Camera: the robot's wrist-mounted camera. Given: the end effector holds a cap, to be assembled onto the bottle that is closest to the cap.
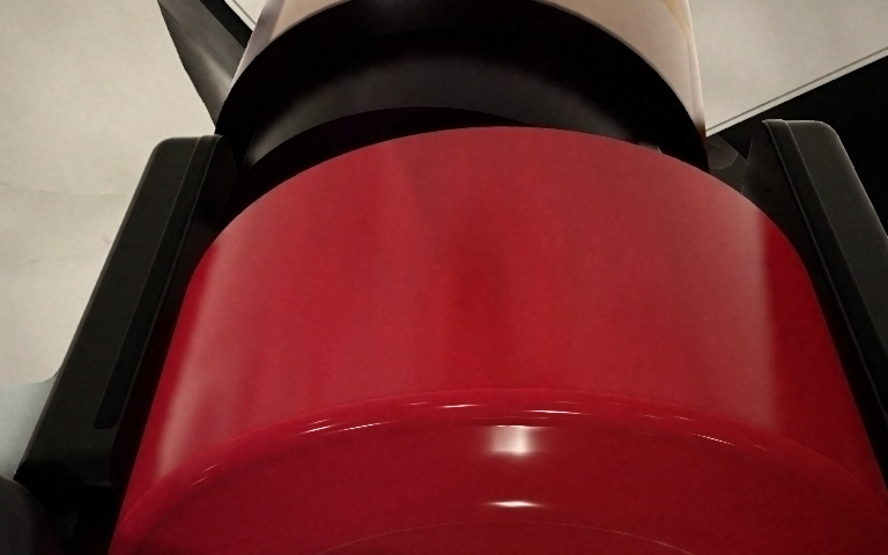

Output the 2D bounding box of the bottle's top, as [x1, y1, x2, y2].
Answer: [217, 107, 681, 432]
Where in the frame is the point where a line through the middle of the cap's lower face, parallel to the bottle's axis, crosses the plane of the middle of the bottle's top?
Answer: [502, 280]
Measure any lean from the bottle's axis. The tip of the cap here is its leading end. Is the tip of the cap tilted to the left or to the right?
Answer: The tip is tilted to the left.
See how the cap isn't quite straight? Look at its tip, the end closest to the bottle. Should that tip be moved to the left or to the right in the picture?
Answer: Right
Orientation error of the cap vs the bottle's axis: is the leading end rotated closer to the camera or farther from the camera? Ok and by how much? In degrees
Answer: 0°
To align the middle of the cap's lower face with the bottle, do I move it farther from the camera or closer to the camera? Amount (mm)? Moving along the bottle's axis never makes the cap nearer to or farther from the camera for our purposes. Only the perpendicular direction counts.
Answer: farther, 3.2 mm
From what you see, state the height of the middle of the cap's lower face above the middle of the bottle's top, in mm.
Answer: 10.5 mm
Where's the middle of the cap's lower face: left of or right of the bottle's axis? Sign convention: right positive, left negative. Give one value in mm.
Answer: 5.1
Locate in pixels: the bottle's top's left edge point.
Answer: [213, 271]
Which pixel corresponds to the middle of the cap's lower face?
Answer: [494, 374]
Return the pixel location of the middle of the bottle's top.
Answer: [443, 298]
